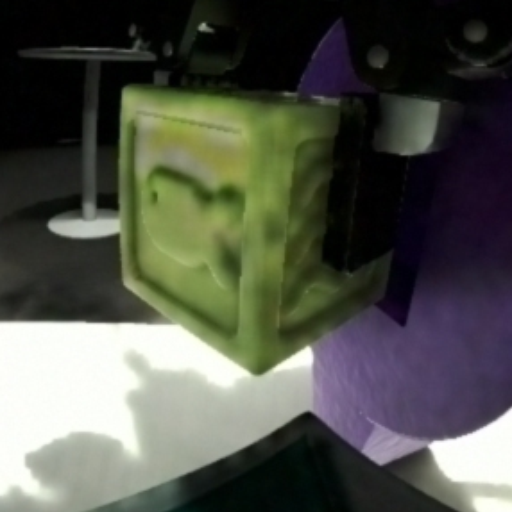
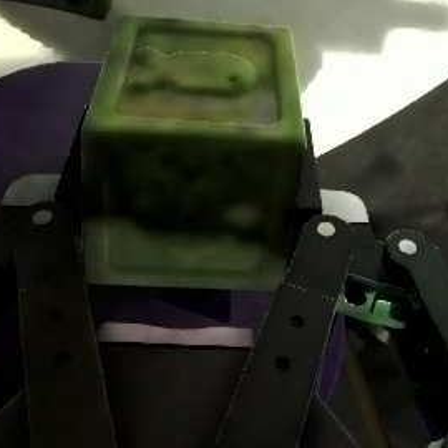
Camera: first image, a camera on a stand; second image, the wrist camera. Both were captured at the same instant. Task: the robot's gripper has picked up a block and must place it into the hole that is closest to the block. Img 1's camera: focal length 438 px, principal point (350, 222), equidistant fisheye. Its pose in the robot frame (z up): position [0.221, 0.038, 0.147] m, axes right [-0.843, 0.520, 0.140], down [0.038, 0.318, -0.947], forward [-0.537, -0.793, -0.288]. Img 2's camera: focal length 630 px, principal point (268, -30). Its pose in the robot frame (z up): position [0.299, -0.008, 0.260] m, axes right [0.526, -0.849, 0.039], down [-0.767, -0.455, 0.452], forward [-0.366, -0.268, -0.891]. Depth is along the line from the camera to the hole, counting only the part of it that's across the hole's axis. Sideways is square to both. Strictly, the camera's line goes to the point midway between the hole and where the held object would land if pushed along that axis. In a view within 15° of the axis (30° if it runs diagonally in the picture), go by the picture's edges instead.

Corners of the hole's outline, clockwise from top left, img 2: (99, 130), (232, 186), (229, 325), (59, 265)
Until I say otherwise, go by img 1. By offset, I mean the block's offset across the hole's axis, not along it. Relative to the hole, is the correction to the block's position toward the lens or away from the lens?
Toward the lens
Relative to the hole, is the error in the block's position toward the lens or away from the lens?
Away from the lens
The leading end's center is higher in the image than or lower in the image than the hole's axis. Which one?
Higher
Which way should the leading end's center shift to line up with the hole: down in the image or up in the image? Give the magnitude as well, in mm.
7.6 mm down
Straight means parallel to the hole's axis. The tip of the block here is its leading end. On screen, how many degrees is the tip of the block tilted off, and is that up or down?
8°, up
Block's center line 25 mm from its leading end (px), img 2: (195, 150)
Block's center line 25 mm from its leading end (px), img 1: (266, 199)
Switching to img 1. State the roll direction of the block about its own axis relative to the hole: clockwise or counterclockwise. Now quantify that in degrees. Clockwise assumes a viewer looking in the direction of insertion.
0°
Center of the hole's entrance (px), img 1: (368, 211)
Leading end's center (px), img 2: (191, 212)
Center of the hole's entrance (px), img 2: (159, 219)
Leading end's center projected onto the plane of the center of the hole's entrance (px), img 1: (364, 188)
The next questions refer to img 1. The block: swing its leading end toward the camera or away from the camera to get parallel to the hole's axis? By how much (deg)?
24° toward
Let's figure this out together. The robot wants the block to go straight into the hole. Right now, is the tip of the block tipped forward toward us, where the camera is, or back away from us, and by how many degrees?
Back away from us, 24 degrees.
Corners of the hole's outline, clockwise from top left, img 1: (337, 115), (442, 141), (405, 329), (318, 258)
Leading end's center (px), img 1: (323, 187)
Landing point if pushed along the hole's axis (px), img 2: (168, 241)
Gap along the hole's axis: 14.8 mm
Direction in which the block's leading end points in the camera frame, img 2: [-0.11, 0.89, 0.44]
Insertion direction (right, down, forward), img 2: [-0.53, 0.77, 0.37]
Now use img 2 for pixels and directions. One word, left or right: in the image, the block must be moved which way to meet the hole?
left
